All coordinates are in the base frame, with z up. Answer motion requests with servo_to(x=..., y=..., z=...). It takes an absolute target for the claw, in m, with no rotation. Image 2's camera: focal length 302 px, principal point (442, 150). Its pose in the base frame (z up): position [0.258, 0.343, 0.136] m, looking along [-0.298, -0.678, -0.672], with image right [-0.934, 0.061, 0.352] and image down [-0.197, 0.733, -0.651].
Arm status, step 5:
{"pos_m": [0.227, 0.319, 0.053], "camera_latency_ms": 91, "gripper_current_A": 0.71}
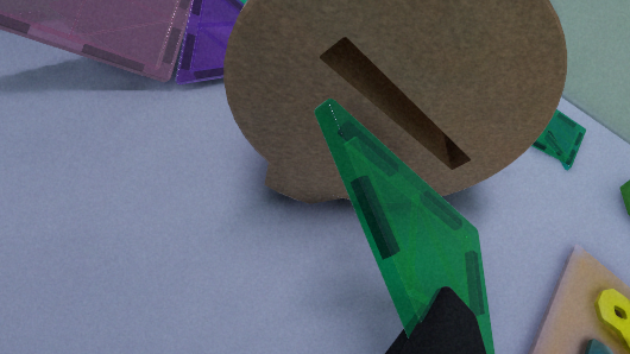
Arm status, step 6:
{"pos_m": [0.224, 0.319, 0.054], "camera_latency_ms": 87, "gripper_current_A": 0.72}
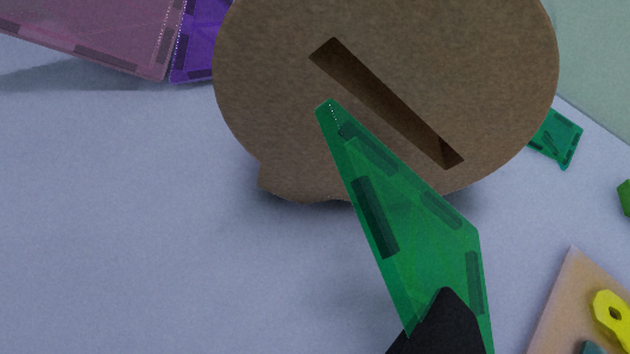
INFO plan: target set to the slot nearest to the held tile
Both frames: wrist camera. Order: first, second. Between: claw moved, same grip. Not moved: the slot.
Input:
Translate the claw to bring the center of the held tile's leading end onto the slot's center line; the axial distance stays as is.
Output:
servo_to(x=0.224, y=0.319, z=0.054)
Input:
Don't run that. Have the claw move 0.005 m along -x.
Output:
servo_to(x=0.219, y=0.319, z=0.054)
